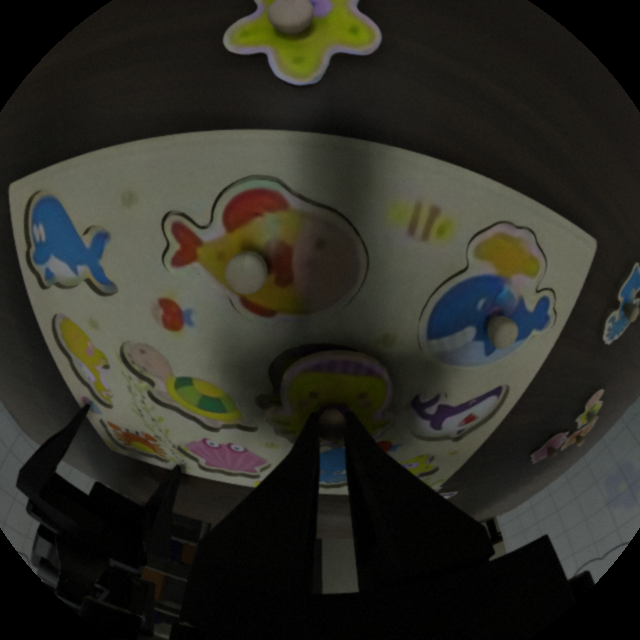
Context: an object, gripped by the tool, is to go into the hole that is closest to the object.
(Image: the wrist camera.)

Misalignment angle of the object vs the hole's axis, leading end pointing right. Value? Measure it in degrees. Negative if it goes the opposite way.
0
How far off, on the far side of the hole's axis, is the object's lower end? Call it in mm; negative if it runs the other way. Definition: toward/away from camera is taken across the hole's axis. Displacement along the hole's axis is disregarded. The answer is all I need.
+0.4
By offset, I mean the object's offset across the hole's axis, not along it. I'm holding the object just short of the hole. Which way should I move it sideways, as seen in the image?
Left.
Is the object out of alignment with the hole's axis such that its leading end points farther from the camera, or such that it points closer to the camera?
Farther
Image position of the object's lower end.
(333, 407)
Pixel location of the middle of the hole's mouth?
(320, 397)
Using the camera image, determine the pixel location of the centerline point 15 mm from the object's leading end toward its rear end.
(335, 433)
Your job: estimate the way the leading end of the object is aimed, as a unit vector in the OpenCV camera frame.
[-0.01, -0.43, 0.90]
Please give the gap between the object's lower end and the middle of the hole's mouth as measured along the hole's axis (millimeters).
6.0 mm
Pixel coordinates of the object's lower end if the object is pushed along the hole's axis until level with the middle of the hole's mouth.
(332, 397)
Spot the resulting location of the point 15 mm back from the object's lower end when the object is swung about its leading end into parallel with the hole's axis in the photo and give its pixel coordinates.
(334, 435)
